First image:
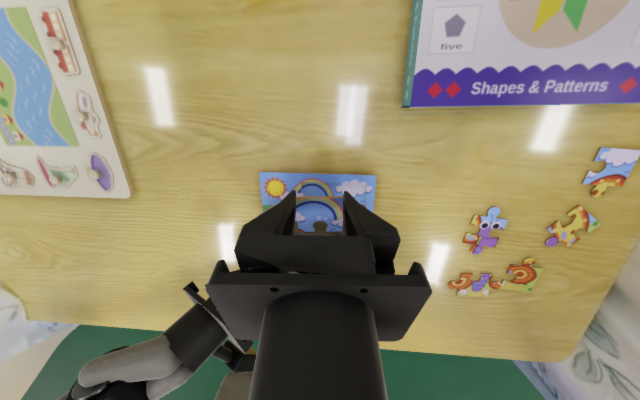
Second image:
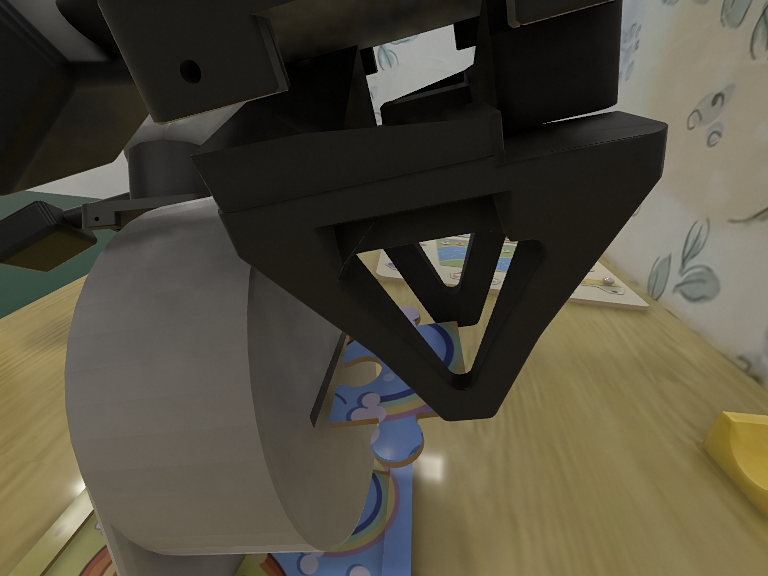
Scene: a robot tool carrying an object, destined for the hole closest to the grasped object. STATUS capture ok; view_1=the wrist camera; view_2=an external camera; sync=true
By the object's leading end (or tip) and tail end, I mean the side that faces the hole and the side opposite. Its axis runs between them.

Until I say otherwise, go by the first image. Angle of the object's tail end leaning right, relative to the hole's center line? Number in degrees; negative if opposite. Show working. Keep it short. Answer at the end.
Leading end at (320, 230)
30 mm back along its center line: (319, 208)
If it were straight, that would be at (320, 207)
The difference has a component of 0.4 px left
At about 1.12 px/mm, that's 0.4 / 1.12 = 0.4 mm
Its tail end leans asin(0.4 / 30) = 1° that way, so its leading end points right
So: -1

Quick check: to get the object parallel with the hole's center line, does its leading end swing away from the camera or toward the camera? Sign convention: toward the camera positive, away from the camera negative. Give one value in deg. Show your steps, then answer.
Leading end at (320, 230)
30 mm back along its center line: (319, 208)
If it were straight, that would be at (320, 207)
The difference has a component of 0.4 px toward the camera
At about 0.73 px/mm, that's 0.4 / 0.73 = 0.5 mm
Its tail end leans asin(0.5 / 30) = 1° that way, so its leading end points away from the camera
So: 1

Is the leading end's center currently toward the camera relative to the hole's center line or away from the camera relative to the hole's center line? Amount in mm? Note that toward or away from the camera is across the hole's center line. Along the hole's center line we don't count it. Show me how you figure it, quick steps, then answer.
The first image: leading end at (320, 230), hole at (308, 234)
The second image: leading end at (340, 376), hole at (338, 349)
Let g be the gap along the axis, d the offset away from the first image's camera, and s the offset to the right in the first image
s ≈ 12.0 mm
In the first image it looks 2.6 mm out along the axis: 0.68 g + 0.73 d - 0.03 s = 2.6
In the second image it looks -0.3 mm out along the axis: 0.95 g + 0.19 d - 0.23 s = -0.3
Solving: g = 2.2 mm, d = 2.0 mm
So: Away, 2.0 mm

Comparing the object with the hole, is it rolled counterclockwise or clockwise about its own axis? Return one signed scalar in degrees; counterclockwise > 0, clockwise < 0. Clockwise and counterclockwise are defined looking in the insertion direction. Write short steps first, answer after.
Across its leading end, its midline runs from (298, 231) to (342, 230)
Matched to the hole, that would run from (299, 229) to (342, 232)
So it's rolled about 6° counterclockwise
So: 6

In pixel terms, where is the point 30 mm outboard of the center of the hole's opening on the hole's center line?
(306, 211)

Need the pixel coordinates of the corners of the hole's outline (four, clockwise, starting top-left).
(271, 230), (346, 235), (346, 238), (270, 233)

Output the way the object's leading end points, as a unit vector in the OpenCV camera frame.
[0.02, 0.77, 0.64]

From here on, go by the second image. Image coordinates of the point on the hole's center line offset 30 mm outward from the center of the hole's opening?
(418, 339)

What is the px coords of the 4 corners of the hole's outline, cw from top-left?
(354, 299), (356, 308), (313, 428), (309, 416)

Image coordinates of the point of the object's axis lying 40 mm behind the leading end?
(456, 360)

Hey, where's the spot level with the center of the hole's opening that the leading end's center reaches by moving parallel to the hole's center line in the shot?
(334, 376)

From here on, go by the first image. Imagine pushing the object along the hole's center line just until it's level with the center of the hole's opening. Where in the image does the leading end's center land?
(320, 232)
